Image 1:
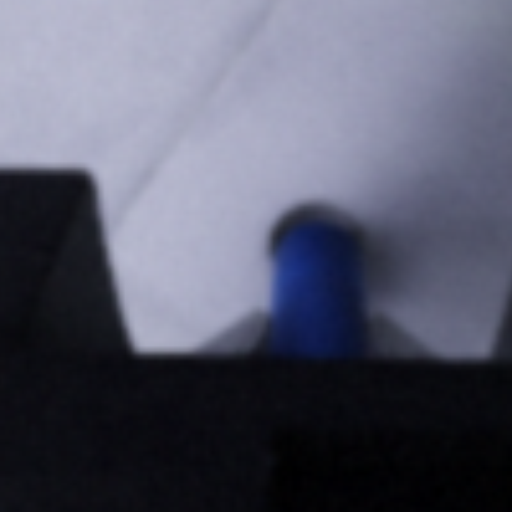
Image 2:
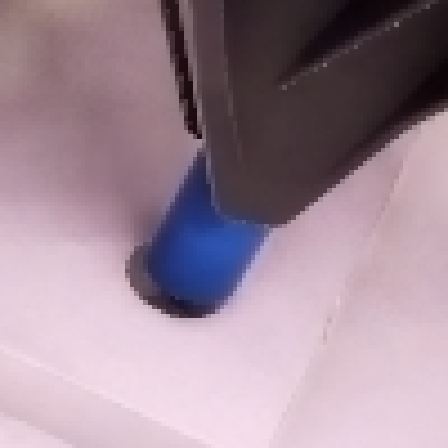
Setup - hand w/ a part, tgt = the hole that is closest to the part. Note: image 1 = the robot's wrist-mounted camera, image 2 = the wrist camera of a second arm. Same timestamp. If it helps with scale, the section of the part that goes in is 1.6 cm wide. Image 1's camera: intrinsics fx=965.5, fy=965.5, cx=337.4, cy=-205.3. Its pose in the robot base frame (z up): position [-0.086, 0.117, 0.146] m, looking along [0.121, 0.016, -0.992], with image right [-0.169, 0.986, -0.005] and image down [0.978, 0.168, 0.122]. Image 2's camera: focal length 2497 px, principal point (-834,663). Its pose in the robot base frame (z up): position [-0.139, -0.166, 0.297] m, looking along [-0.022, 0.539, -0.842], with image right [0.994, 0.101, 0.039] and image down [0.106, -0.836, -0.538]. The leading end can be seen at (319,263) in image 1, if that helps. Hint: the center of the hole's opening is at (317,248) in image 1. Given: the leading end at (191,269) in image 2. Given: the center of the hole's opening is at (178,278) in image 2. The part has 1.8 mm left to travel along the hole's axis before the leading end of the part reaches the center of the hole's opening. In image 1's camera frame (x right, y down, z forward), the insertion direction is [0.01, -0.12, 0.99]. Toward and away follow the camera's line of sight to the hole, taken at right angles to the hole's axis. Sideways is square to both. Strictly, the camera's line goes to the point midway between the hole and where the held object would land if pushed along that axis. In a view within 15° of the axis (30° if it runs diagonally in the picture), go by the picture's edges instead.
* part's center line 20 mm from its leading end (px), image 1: (316,341)
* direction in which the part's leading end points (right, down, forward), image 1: [0.00, -0.13, 0.99]
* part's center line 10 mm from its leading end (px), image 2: (214,227)
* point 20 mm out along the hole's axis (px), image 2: (225,195)
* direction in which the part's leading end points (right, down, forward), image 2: [-0.04, 0.54, 0.84]
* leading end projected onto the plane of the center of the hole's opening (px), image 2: (186,276)
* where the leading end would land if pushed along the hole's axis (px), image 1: (319,256)
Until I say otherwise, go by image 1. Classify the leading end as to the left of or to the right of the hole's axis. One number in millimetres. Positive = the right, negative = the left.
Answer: 0
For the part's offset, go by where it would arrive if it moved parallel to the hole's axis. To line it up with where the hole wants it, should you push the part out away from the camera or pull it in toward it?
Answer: Pull in
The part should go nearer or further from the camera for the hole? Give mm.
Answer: Nearer, 2 mm.
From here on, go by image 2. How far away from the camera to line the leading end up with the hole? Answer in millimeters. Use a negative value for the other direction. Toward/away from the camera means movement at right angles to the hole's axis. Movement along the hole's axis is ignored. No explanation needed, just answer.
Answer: -1
